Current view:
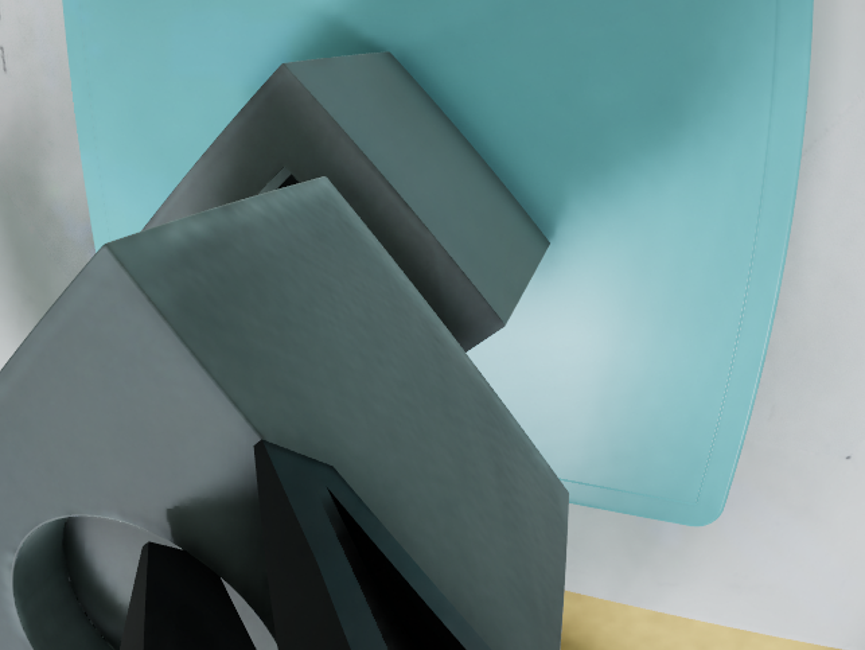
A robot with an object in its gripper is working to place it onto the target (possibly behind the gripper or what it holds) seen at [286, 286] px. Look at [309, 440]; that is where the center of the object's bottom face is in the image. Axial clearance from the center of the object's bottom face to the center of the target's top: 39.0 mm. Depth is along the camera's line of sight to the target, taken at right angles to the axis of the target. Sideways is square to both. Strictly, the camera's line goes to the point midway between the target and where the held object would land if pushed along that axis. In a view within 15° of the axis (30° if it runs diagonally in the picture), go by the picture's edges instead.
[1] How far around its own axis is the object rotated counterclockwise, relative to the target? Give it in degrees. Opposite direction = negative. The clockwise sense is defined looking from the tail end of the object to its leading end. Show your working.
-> Across its leading end, its midline runs from [192, 296] to [421, 573]
Matched to the target, that would run from [189, 298] to [424, 572]
So it's rolled about 1° clockwise
Final answer: -1
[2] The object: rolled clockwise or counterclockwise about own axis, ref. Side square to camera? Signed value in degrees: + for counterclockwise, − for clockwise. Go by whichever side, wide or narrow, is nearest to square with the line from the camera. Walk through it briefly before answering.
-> Across its leading end, its midline runs from [192, 296] to [421, 573]
Square to the camera, that would run from [168, 327] to [452, 551]
So it's rolled about 14° clockwise
Final answer: -14
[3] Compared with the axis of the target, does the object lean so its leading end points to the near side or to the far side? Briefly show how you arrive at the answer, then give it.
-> If it were straight, the object would be seen about 42° from end-on
It's seen about 33° from end-on
Its tail end leans 42 - 33 = 9° to the near side, so its leading end points to the far side
Final answer: far side
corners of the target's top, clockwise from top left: [282, 60], [507, 326], [293, 469], [116, 261]
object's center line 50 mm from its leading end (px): [220, 553]
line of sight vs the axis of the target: 35 degrees
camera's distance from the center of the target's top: 20.5 cm
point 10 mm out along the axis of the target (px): [270, 298]
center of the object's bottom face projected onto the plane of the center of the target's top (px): [369, 371]
